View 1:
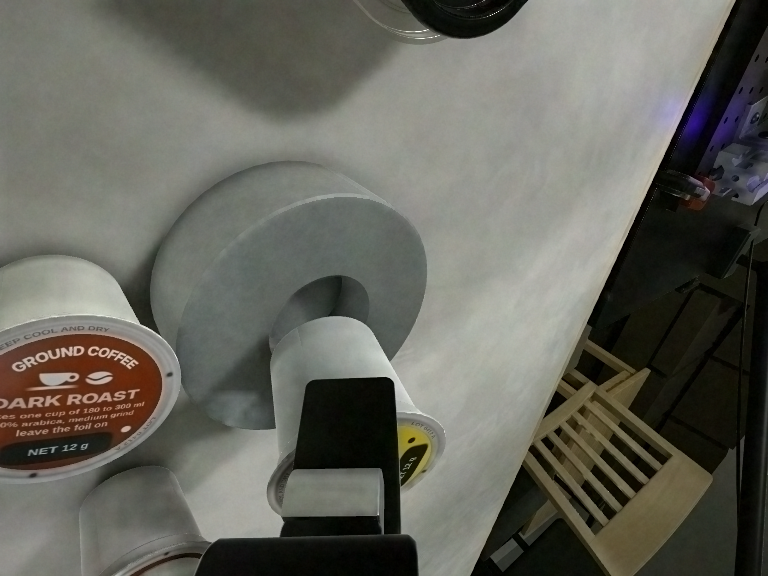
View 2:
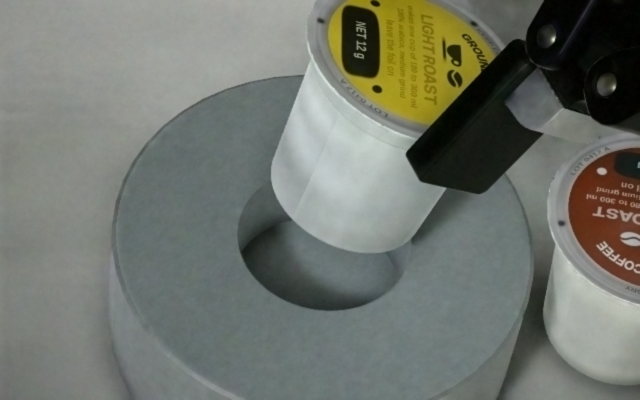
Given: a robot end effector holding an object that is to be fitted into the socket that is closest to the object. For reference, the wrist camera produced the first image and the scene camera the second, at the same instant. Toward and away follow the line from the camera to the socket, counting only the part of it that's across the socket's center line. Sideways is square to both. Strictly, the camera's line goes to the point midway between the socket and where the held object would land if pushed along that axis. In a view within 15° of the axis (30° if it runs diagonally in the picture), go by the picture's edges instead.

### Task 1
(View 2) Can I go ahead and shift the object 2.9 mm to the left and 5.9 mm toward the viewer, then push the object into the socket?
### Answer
No. Swing the object's back end 13° to the left and 10° toward the viewer, pivoting on its leading end. Then make that move, and push it straight in.
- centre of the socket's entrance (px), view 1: [322, 324]
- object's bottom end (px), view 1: [324, 355]
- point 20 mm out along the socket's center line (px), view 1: [351, 357]
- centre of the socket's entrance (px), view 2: [324, 237]
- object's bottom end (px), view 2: [345, 194]
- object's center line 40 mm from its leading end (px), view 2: [408, 73]
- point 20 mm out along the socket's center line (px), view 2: [333, 186]
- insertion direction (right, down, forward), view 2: [-0.10, 0.59, 0.80]
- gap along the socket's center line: 10.0 mm
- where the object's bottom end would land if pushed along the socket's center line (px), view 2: [340, 219]
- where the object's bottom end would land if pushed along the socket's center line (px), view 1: [310, 338]
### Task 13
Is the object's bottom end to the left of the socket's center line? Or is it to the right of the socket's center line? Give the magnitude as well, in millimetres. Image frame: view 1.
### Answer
left, 6.4 mm
